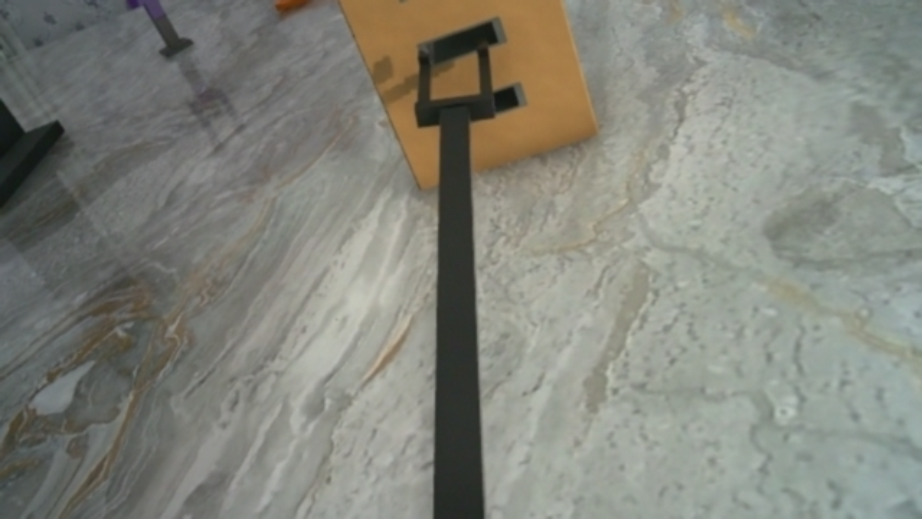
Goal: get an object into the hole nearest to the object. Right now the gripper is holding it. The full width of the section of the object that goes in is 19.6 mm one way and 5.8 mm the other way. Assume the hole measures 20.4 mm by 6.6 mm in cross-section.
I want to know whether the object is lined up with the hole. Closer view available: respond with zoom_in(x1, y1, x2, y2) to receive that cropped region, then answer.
zoom_in(320, 0, 570, 250)
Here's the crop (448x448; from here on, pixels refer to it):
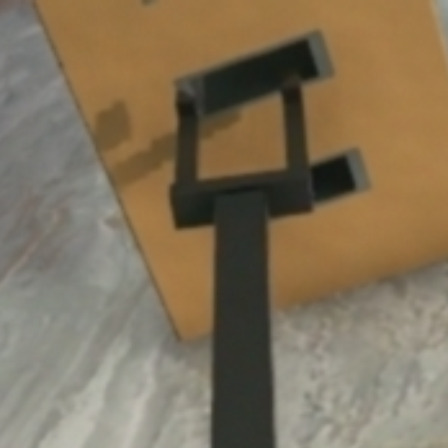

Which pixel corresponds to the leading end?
(240, 98)

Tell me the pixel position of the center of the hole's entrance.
(253, 78)

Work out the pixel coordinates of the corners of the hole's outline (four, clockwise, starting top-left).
(188, 79), (307, 38), (319, 76), (202, 116)

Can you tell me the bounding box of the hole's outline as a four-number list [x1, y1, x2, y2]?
[188, 38, 319, 116]

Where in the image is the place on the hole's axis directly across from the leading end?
(254, 98)

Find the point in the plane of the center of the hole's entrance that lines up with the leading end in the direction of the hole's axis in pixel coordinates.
(240, 77)

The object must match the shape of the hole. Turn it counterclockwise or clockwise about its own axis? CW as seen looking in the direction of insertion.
counterclockwise

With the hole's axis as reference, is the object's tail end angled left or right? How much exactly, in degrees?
0°

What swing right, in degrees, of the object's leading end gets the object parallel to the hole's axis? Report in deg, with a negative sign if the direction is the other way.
0

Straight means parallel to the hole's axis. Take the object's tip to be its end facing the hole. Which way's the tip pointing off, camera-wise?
Toward the camera.

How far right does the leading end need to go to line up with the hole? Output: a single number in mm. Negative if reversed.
2.3

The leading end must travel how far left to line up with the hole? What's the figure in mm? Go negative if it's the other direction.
-2.3
